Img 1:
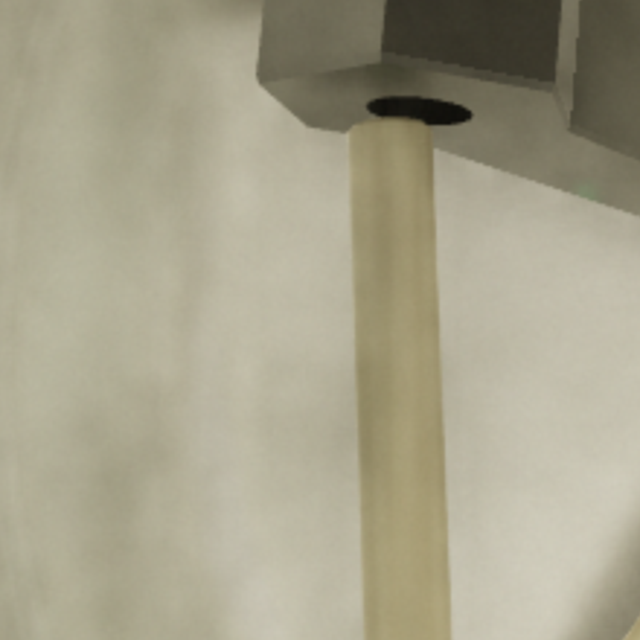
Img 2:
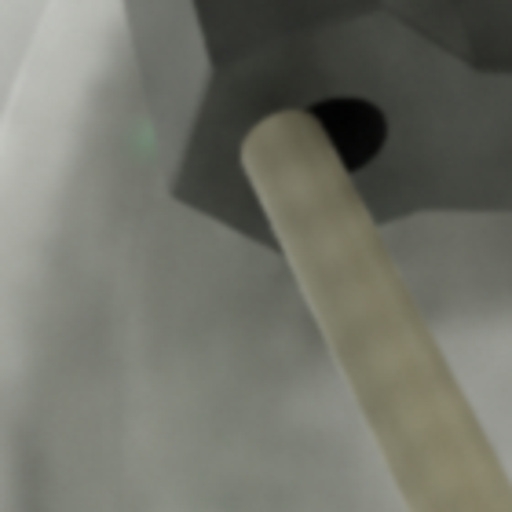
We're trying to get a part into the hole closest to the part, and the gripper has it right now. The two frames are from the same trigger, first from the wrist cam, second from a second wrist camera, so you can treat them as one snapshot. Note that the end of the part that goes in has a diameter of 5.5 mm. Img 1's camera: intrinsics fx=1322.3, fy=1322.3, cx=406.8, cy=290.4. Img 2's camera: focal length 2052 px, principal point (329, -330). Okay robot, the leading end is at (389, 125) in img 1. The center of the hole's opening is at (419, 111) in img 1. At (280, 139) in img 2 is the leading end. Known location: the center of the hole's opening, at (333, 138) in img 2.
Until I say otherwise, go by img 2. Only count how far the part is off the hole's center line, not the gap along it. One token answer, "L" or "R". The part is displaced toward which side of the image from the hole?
L
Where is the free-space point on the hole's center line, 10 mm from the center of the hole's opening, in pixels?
(371, 254)
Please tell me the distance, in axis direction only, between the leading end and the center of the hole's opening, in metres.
0.0024 m
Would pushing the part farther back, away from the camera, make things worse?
No
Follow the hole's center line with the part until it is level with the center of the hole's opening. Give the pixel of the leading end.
(272, 113)
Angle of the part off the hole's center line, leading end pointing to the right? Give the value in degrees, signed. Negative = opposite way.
-6.9
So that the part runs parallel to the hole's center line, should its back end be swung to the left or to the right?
left
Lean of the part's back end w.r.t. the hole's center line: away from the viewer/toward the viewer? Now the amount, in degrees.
toward, 2.2 degrees
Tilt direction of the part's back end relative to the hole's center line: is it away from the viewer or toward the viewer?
toward
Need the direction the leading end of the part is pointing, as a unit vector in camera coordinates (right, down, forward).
[-0.34, -0.46, 0.82]
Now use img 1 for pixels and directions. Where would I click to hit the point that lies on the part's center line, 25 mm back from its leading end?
(402, 518)
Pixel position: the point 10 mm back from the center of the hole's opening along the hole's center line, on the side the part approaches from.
(405, 255)
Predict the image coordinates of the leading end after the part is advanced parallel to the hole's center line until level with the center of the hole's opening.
(392, 89)
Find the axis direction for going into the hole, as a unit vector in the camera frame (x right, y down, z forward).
[0.09, -0.99, 0.12]
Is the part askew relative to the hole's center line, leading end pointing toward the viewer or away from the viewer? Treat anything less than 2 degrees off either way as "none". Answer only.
none
